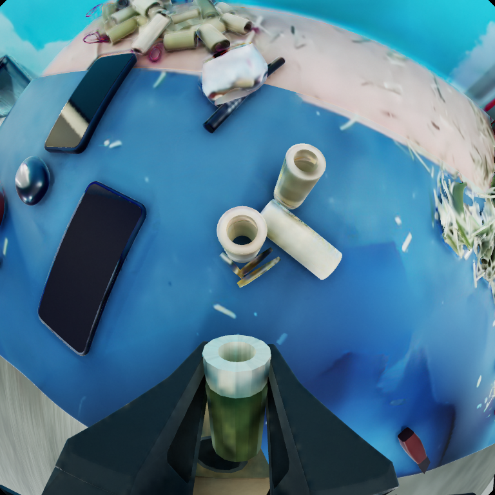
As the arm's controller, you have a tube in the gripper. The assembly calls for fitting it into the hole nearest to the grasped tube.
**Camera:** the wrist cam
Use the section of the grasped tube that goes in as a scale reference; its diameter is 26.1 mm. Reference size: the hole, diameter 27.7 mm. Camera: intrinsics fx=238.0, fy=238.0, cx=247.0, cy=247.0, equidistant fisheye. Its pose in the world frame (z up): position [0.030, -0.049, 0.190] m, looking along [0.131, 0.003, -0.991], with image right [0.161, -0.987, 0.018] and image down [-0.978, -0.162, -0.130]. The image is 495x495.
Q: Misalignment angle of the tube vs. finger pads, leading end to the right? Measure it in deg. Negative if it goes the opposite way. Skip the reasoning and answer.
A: 0.8

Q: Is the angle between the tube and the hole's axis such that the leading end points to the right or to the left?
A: right

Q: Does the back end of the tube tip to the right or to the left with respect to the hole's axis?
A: left

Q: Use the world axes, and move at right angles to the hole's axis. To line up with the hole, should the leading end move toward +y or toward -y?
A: +y

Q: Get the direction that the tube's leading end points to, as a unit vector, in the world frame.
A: [-0.95, -0.14, -0.27]

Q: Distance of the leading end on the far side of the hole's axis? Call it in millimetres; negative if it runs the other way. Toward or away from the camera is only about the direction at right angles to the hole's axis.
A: 1

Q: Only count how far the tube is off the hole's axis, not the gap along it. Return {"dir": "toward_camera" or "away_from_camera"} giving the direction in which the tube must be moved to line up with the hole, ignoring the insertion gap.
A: {"dir": "toward_camera"}

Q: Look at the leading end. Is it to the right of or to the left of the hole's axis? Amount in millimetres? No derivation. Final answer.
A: 7 mm right

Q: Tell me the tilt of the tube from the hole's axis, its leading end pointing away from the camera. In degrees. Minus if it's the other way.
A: 18.0

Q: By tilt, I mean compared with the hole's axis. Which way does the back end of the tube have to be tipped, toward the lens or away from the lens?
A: Away from the lens

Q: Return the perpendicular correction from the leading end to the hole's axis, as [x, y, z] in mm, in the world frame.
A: [0.7, 7.3, 0.4]
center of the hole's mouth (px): (219, 453)
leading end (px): (236, 443)
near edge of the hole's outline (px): (213, 468)
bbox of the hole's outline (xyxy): [194, 438, 243, 469]
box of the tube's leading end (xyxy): [212, 426, 260, 462]
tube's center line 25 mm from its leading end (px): (236, 415)
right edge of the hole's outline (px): (243, 460)
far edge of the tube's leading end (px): (240, 426)
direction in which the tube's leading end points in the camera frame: [-0.02, 0.99, 0.15]
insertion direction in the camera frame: [-0.25, 0.96, -0.13]
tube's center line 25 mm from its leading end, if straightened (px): (249, 408)
